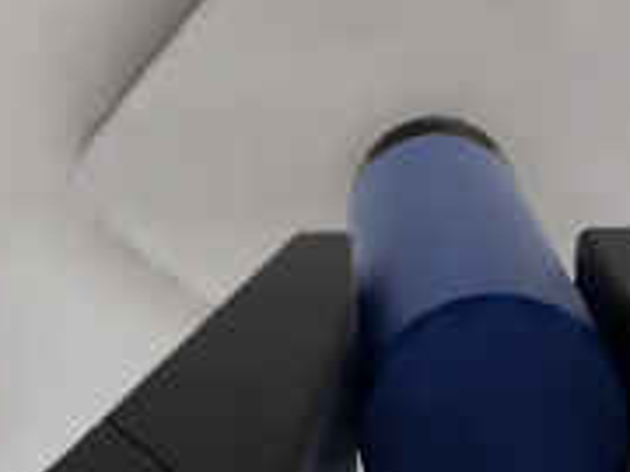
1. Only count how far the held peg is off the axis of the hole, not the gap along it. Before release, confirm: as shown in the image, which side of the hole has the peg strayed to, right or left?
Left

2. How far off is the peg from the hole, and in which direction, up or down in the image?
3 mm up

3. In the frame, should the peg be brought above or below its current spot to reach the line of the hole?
Below

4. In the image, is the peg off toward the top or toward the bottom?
Top
